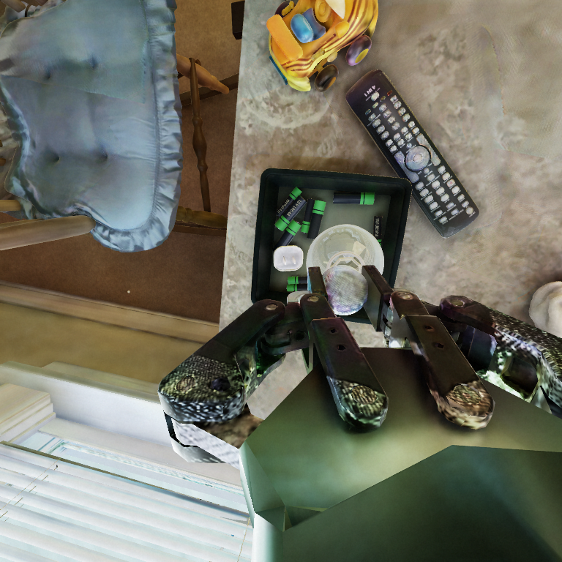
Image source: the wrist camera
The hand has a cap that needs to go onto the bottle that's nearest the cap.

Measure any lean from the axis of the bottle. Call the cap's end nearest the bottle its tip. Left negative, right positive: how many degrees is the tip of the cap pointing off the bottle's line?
-10°
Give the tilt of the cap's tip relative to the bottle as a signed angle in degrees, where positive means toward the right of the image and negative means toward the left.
-10°
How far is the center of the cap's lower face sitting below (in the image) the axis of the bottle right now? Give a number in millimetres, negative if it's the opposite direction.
3
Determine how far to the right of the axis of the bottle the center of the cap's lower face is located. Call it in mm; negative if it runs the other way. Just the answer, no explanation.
-4
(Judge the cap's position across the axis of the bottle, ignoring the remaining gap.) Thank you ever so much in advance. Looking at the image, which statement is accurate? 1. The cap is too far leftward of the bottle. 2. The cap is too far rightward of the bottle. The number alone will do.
1
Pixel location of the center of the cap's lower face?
(341, 287)
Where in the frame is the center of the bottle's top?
(346, 273)
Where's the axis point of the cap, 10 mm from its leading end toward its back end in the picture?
(344, 292)
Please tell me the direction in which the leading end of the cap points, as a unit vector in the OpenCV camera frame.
[0.02, -0.22, 0.97]
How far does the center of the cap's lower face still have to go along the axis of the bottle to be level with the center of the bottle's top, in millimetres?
Hard to tell from nearly end-on: about 21 to 42 mm. A look from the side would help.
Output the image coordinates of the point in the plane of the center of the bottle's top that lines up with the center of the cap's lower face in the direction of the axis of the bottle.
(340, 277)
